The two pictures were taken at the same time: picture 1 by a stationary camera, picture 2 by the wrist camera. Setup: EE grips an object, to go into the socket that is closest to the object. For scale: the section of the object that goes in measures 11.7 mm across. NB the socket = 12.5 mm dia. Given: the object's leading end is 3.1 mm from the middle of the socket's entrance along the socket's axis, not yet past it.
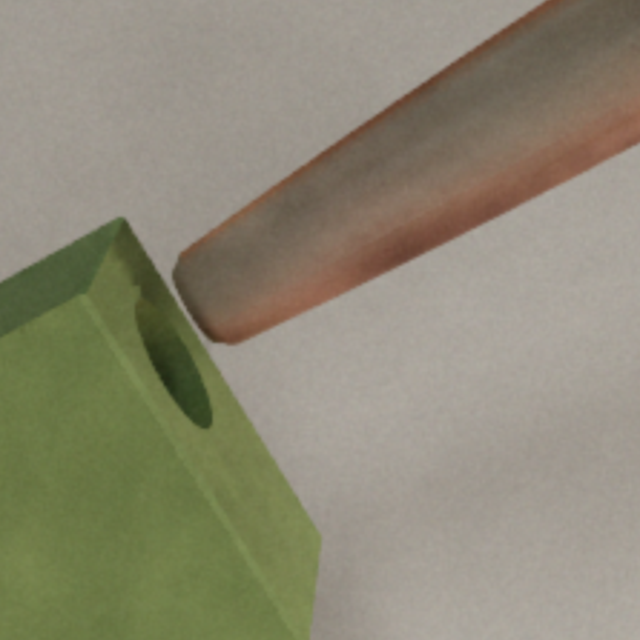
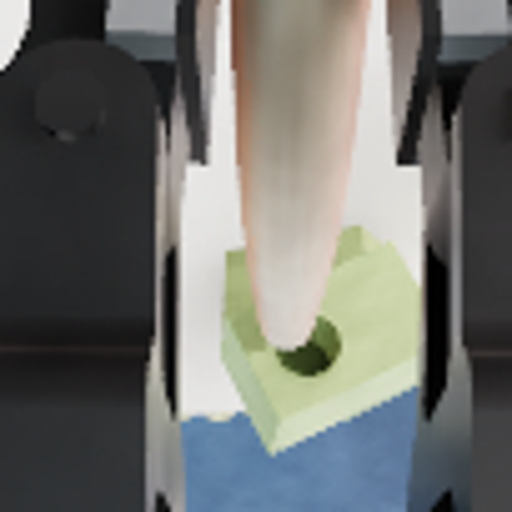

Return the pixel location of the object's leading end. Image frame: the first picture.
(194, 307)
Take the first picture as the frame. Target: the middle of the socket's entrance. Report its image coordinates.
(174, 363)
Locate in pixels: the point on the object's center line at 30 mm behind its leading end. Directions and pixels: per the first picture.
(496, 129)
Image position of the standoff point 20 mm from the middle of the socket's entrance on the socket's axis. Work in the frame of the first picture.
(379, 255)
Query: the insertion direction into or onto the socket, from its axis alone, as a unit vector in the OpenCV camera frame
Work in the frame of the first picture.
[-0.87, 0.44, 0.22]
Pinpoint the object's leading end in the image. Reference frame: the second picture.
(286, 328)
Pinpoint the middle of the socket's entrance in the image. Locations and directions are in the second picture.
(307, 344)
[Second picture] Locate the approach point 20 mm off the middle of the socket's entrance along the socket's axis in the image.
(317, 313)
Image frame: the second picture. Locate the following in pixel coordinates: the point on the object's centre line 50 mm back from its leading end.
(291, 215)
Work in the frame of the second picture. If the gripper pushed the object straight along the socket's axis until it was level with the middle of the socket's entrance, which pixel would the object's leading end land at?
(285, 332)
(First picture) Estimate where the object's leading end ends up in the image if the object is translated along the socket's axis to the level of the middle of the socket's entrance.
(163, 323)
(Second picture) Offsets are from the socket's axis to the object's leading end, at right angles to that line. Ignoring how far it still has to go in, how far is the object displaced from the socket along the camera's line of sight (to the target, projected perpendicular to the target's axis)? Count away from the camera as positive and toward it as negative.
+1.2 mm
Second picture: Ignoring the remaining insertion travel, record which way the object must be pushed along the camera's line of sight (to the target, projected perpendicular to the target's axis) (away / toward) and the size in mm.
Toward, 1.2 mm
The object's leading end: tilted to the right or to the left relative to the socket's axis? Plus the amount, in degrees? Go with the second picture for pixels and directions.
Right, 3.7 deg
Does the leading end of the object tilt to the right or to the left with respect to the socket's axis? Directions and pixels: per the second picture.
Right
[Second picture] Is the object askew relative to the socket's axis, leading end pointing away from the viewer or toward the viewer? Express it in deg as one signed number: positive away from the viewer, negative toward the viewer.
-2.0
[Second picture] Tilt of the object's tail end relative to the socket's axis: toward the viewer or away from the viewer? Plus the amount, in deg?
Away, 2.0 deg
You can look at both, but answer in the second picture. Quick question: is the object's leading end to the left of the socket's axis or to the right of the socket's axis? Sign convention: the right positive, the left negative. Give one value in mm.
-4.6
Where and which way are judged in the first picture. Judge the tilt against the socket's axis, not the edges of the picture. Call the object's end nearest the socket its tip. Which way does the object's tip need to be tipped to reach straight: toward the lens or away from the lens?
Away from the lens, by 3.5°.
